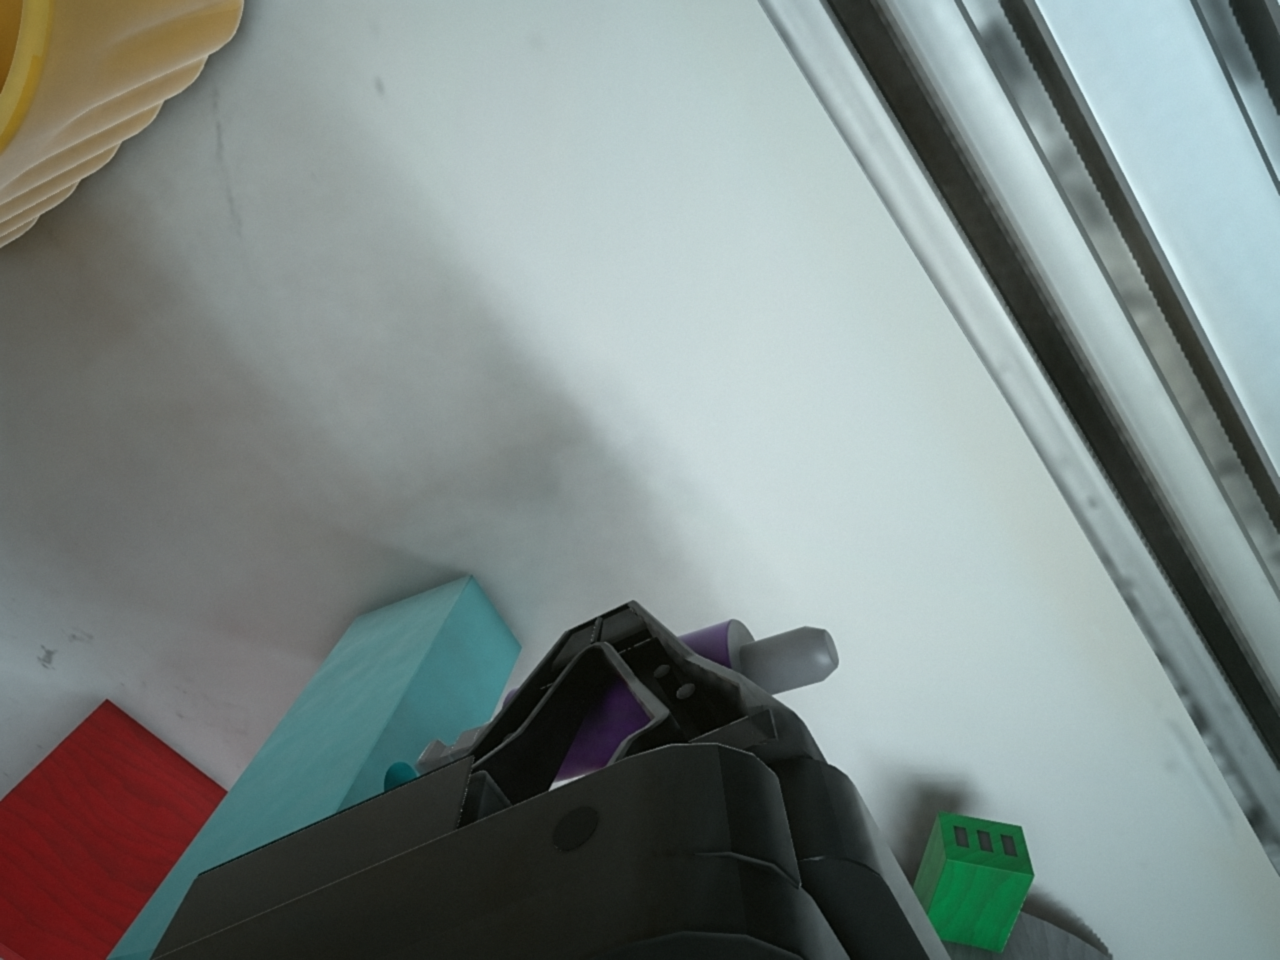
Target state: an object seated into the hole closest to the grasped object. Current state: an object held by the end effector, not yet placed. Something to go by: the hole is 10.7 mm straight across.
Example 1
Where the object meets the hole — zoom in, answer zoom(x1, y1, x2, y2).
zoom(300, 680, 510, 890)
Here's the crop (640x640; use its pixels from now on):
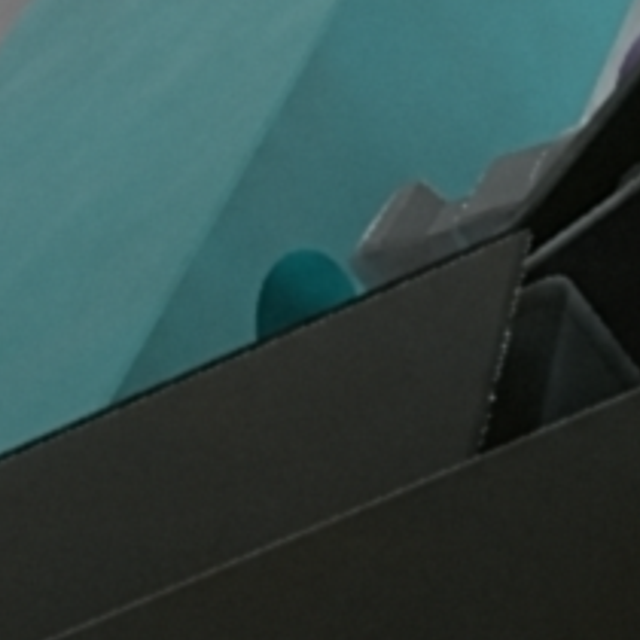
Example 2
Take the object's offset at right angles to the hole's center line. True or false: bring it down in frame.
True
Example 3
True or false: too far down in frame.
False
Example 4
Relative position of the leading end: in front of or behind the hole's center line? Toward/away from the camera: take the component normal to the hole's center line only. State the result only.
in front
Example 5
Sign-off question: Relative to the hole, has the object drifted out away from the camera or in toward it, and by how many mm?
In toward the camera, 6.7 mm
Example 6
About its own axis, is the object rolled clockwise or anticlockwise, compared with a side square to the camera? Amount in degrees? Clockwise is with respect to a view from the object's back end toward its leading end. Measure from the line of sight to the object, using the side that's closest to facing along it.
31.2° anticlockwise
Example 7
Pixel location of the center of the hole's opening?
(311, 331)
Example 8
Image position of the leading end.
(369, 266)
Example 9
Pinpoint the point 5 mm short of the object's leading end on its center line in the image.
(431, 247)
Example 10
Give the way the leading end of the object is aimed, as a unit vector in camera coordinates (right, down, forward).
[-0.87, 0.34, 0.35]
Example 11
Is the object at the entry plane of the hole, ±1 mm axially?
no
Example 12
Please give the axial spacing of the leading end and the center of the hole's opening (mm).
11.1
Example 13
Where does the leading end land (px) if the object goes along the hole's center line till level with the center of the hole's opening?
(233, 304)
